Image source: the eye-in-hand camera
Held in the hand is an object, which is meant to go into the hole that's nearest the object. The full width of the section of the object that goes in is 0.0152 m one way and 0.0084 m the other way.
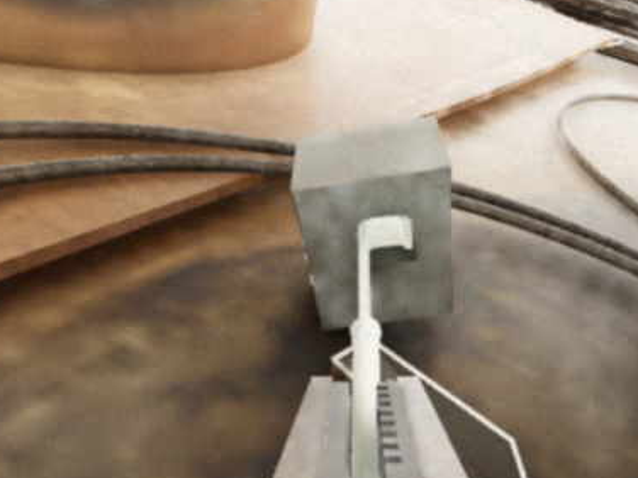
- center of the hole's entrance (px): (387, 246)
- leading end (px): (384, 230)
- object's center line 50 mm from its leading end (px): (392, 301)
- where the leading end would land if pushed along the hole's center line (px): (384, 226)
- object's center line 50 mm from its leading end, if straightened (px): (395, 329)
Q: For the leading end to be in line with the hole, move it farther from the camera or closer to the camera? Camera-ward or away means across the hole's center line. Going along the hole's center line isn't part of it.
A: farther
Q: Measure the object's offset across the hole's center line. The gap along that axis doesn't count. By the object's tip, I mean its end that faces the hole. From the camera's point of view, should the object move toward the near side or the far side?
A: Toward the far side.
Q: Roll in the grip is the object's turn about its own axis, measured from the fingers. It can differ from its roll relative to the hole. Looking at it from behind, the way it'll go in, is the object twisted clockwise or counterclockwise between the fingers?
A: counterclockwise
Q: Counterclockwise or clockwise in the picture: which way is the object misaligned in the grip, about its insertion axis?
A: counterclockwise
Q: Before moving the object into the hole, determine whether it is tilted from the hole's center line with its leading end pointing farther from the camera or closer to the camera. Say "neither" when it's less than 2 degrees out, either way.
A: farther
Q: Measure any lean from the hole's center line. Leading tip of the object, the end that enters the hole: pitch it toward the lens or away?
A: Toward the lens
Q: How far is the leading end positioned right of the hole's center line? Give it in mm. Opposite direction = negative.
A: -0.2
